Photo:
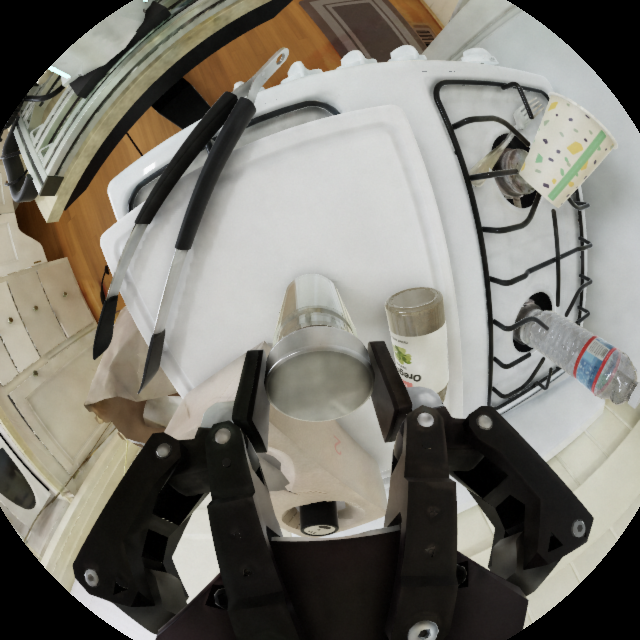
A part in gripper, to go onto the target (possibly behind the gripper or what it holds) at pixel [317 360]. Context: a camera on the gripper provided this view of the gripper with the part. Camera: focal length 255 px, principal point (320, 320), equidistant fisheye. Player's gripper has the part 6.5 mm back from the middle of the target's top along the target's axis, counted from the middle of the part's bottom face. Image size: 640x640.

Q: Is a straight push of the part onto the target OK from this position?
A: Not yet. Tilt the part's back end 11 deg closer to the camera, pivoting on its leading end. Then push it straight on.
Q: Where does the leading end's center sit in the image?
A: (318, 368)
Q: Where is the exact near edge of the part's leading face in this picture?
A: (314, 325)
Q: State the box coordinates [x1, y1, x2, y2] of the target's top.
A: [274, 321, 359, 394]
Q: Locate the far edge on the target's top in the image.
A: (320, 394)
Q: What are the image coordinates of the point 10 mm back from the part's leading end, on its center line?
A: (319, 385)
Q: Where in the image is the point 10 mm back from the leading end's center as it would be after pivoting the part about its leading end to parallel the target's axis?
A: (319, 382)
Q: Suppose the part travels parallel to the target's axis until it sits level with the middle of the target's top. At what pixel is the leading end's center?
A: (317, 360)
